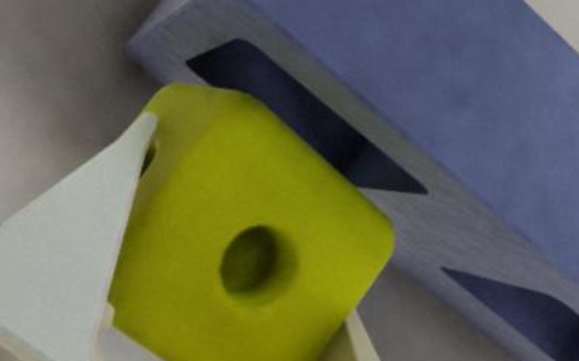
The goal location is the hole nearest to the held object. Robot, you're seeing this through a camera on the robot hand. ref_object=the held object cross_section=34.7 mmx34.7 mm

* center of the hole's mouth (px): [296, 122]
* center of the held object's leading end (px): [282, 149]
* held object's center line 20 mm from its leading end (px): [204, 253]
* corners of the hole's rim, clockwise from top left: [181, 62], [242, 35], [435, 195], [334, 185]
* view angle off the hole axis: 76.2°
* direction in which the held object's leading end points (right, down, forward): [0.59, -0.78, 0.19]
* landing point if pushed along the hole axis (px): [299, 125]

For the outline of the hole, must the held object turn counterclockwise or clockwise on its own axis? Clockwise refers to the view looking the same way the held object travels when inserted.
counterclockwise

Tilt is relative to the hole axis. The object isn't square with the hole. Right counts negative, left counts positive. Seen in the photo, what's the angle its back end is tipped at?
1.6°

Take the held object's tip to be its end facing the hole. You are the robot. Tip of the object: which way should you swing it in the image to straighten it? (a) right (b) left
b

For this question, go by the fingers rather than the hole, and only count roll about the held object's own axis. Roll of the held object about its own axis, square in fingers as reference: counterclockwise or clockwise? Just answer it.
clockwise

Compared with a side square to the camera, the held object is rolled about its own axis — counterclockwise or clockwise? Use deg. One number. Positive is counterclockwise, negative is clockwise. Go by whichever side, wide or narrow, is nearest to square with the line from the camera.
-24.4

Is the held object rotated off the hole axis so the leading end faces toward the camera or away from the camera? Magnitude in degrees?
1.4° toward
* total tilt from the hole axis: 2.1°
